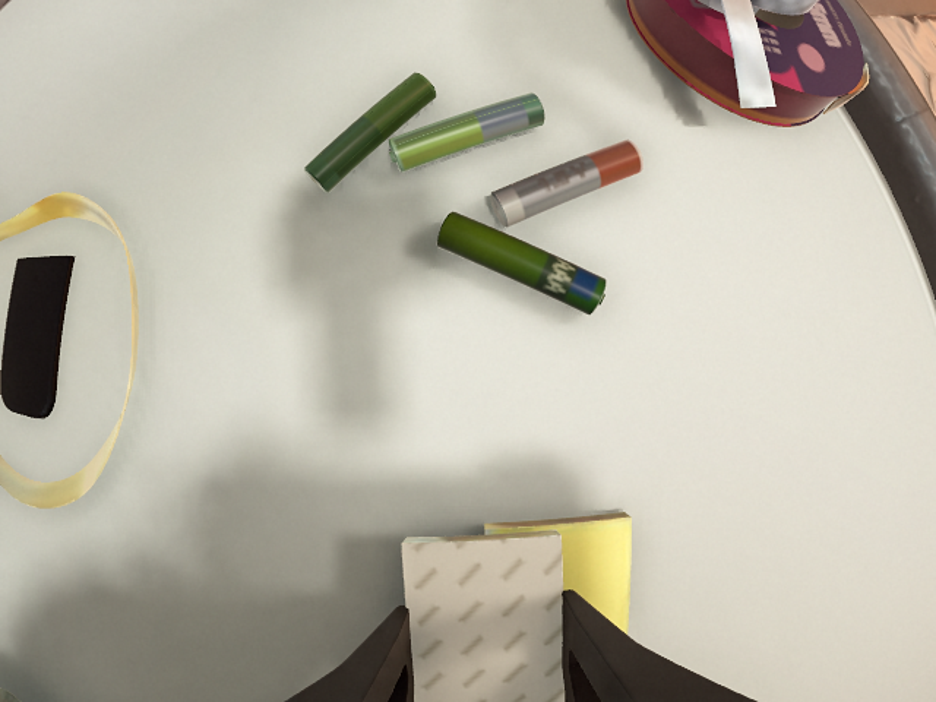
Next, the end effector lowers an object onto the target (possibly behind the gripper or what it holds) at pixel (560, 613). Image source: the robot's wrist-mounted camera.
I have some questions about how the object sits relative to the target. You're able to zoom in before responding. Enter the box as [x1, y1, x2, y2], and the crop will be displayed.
[320, 202, 820, 702]
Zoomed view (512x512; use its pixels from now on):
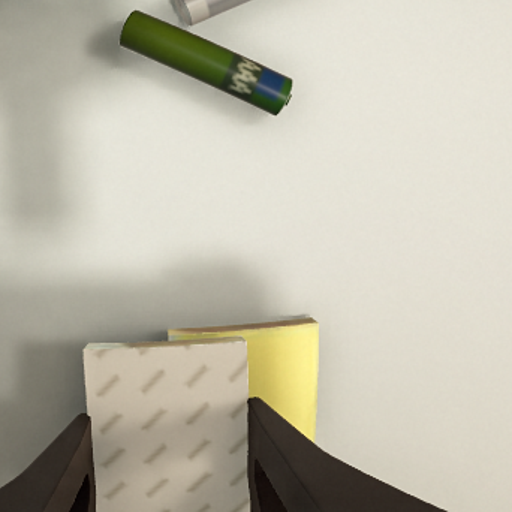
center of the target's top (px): (245, 421)
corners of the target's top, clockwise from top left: (167, 337), (319, 324), (311, 486), (174, 501)
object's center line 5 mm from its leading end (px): (170, 446)
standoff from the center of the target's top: 8 mm
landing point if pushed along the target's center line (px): (169, 424)
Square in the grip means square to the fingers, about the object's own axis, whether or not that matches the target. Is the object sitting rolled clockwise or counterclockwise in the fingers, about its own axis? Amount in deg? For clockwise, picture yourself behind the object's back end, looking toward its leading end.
1° counterclockwise
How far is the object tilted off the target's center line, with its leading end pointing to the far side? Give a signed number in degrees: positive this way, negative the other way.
7
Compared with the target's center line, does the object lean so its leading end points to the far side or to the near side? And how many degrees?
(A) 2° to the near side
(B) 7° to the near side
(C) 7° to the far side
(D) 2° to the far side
C
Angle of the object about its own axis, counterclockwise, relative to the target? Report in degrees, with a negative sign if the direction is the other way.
1
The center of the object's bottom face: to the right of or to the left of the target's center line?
left
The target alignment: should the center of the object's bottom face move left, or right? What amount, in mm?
19 mm right
